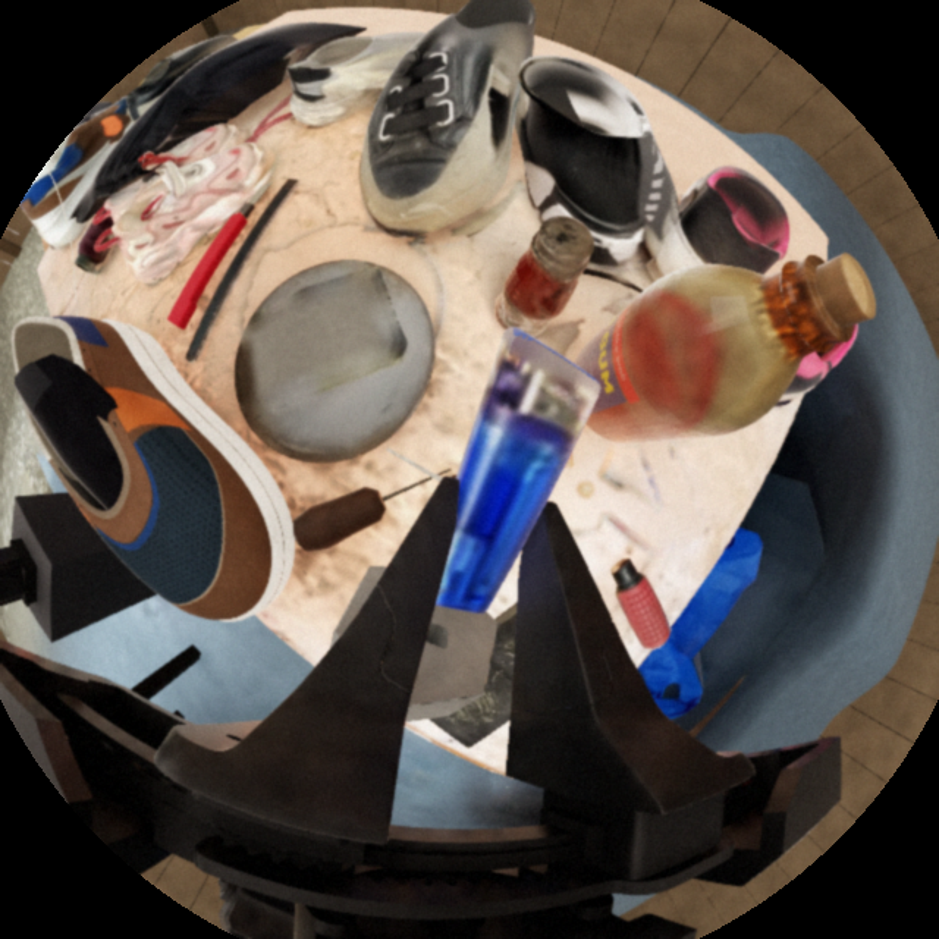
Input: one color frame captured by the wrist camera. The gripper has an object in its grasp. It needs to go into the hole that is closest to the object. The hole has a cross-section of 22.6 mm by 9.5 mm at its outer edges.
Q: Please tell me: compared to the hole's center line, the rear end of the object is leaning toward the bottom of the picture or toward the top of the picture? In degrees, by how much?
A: Up, 6°
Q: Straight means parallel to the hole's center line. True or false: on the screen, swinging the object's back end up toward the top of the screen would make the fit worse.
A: True
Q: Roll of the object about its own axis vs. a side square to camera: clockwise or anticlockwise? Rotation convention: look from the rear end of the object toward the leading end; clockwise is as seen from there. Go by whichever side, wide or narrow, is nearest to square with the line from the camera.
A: Anticlockwise
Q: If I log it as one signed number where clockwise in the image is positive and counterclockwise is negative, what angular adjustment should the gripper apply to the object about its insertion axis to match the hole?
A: 11°
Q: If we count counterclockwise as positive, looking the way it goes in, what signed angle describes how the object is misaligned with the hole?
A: 11°
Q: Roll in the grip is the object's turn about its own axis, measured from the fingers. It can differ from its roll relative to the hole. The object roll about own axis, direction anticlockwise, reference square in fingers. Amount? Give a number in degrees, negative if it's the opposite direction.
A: -1
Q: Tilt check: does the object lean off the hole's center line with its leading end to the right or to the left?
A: Right
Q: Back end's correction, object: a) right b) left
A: a
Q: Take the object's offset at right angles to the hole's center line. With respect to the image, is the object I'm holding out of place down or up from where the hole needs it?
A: down
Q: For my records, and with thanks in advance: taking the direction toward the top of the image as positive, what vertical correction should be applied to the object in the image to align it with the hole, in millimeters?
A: +5.4 mm
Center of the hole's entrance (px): x=423, y=629
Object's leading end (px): x=452, y=600
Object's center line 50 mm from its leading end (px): x=507, y=473
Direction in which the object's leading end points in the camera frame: [-0.29, 0.82, 0.49]
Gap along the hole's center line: 33.8 mm
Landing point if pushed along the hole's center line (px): x=422, y=641
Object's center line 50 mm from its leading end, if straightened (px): x=529, y=491
